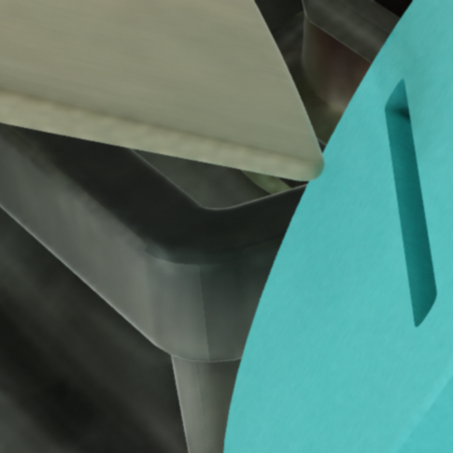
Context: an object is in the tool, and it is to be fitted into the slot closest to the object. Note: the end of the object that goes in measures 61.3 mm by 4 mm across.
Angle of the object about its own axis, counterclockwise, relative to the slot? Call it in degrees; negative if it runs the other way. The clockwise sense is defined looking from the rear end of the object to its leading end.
4
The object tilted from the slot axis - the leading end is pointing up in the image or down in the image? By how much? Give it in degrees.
14° up
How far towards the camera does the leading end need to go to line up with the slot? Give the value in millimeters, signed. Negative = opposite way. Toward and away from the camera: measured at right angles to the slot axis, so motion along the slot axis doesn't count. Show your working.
Leading end at x=290, y=81, slot at x=409, y=195
Gap along the axis ≈ 12.9 mm
Pushed straight in, it lands at x=375, y=125
Its miss has a component of 61.5 px away from the camera
Scale that way ≈ 2.12 px/mm
Offset = 61.5 / 2.12 = 29.0 mm
Final answer: 29.0
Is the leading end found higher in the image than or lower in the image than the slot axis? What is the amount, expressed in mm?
6.0 mm higher
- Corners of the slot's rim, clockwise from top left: x=403, y=74, x=438, y=298, x=415, y=332, x=383, y=104
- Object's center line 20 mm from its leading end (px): x=143, y=49
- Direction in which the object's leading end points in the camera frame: [0.92, 0.17, 0.35]
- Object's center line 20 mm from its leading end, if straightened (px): x=155, y=12
